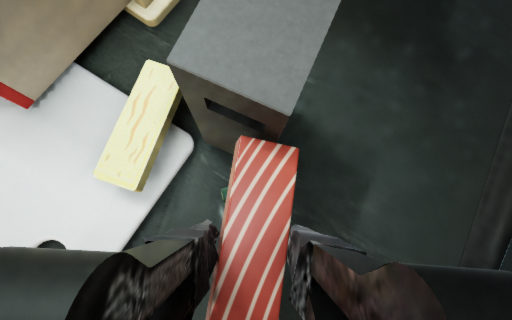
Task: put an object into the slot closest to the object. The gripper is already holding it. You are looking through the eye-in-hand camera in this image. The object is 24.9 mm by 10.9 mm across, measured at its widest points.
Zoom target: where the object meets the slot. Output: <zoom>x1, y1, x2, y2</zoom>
<zoom>110, 20, 410, 320</zoom>
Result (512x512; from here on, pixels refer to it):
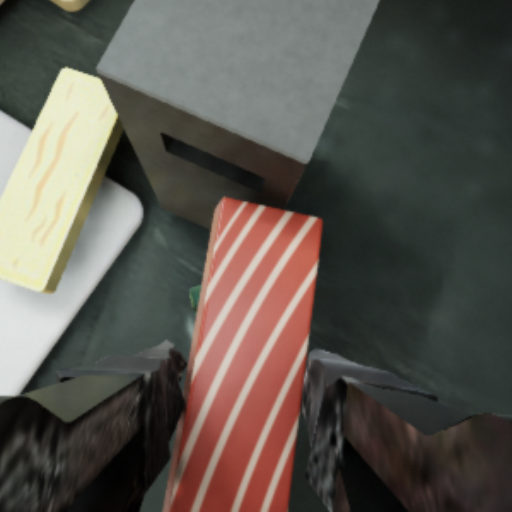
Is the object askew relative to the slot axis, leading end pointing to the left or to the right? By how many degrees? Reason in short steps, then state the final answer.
Leading end at (268, 212)
50 mm back along its center line: (235, 429)
If it were straight, that would be at (179, 411)
The difference has a component of 57.2 px to the right
At about 4.51 px/mm, that's 57.2 / 4.51 = 12.7 mm
Its rear end leans asin(12.7 / 50) = 15° that way, so its leading end points to the left
Final answer: left, 15 deg
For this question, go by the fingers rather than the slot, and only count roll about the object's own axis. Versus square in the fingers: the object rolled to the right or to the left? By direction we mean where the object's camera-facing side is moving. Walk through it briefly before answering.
Across its leading end, its midline runs from (218, 201) to (316, 222)
Square in the fingers, that would run from (217, 204) to (319, 220)
So it's rolled about 12° to the right
Final answer: right
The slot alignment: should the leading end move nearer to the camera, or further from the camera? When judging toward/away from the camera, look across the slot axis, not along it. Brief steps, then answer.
Leading end at (268, 212), slot at (213, 164)
Gap along the axis ≈ 3.5 mm
Pushed straight in, it lands at (274, 199)
Its miss has a component of 5.9 px further from the camera
Scale that way ≈ 1.27 px/mm
Offset = 5.9 / 1.27 = 4.6 mm
Final answer: nearer
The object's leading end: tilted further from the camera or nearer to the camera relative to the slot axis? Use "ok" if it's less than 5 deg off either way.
ok
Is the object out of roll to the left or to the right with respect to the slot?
right
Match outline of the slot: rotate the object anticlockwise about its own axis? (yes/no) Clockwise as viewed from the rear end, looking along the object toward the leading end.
yes
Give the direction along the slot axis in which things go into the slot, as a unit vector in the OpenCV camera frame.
[0.40, -0.89, 0.20]
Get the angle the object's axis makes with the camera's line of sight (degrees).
74 deg
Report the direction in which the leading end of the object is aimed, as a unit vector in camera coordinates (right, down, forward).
[0.15, -0.96, 0.22]
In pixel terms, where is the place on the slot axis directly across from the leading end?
(206, 177)
